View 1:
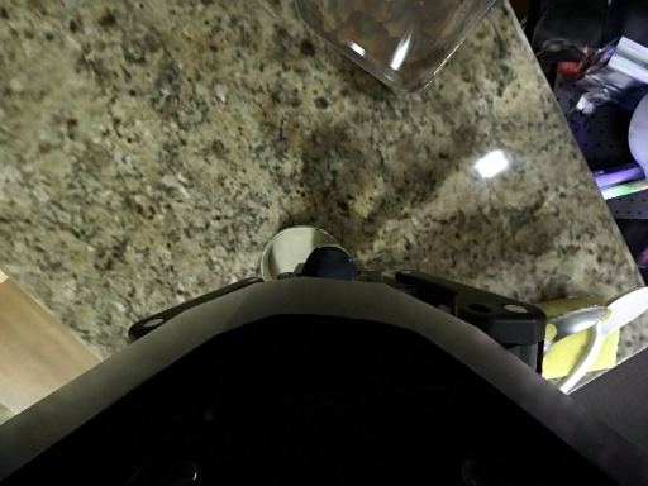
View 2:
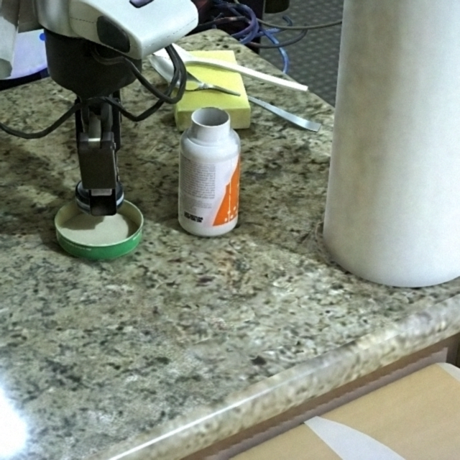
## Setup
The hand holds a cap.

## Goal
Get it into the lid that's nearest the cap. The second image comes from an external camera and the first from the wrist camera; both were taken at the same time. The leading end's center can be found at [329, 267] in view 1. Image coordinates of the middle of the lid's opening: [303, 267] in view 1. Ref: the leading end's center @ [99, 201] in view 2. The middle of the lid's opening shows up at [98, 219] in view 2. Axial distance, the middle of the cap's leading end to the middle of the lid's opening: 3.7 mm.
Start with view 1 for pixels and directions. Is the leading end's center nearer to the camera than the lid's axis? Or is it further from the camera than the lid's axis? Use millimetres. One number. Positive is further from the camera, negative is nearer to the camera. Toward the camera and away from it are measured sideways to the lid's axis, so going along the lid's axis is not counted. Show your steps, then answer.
View 1: leading end at [329, 267], lid at [303, 267]
View 2: leading end at [99, 201], lid at [98, 219]
Let g be the gap along the axis, d the offset away from view 1's camera, and s the offset to the right in view 1
s ≈ 22.1 mm
In view 1 it looks -6.2 mm out along the axis: 0.3 g + 0.93 d - 0.21 s = -6.2
In view 2 it looks 15.6 mm out along the axis: 0.82 g - 0.1 d + 0.56 s = 15.6
Solving: g = 3.6 mm, d = -2.8 mm
=> -2.8

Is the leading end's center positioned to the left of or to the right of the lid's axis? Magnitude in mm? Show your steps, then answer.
Leading end at [329, 267], lid at [303, 267]
Gap along the axis ≈ 3.7 mm
Pushed straight in, it lands at [329, 266]
Its miss has a component of 25.5 px to the right
Scale that way ≈ 1.15 px/mm
Offset = 25.5 / 1.15 = 22.2 mm
=> Right, 22.2 mm

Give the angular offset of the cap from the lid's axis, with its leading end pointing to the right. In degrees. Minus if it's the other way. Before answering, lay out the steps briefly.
Leading end at [329, 267]
10 mm back along its center line: [329, 270]
If it were straight, that would be at [330, 270]
The difference has a component of 0.9 px to the left
At about 1.25 px/mm, that's 0.9 / 1.25 = 0.7 mm
Its tail end leans asin(0.7 / 10) = 4° that way, so its leading end points to the right
=> 4
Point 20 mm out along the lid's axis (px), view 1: [301, 275]
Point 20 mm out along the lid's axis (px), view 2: [98, 199]
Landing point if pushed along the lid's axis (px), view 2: [99, 204]
